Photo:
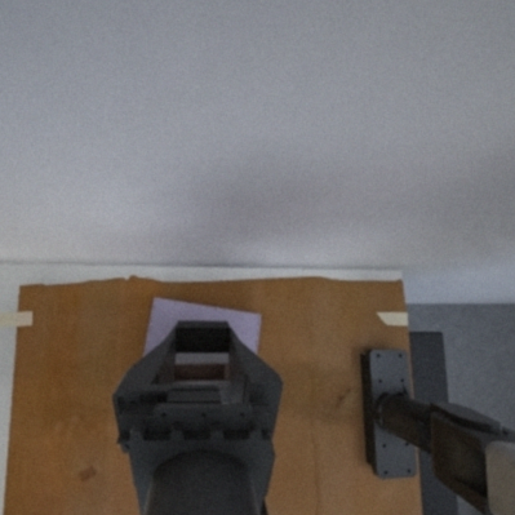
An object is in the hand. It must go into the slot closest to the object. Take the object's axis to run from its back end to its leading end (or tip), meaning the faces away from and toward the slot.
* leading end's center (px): (202, 348)
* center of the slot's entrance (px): (200, 371)
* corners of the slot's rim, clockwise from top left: (174, 365), (224, 364), (228, 378), (171, 380)
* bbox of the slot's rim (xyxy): [171, 364, 228, 380]
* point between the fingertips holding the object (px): (203, 331)
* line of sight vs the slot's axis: 52 degrees
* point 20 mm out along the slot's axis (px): (200, 354)
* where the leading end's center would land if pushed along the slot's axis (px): (202, 368)
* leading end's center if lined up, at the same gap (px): (200, 351)
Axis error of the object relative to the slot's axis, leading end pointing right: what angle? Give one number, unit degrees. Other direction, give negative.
0
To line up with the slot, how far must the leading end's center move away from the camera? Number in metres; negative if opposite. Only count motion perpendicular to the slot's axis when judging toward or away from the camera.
-0.006
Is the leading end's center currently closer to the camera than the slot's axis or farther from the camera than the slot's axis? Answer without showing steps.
farther
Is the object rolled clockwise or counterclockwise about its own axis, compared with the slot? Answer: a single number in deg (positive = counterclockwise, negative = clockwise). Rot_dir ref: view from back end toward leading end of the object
-2
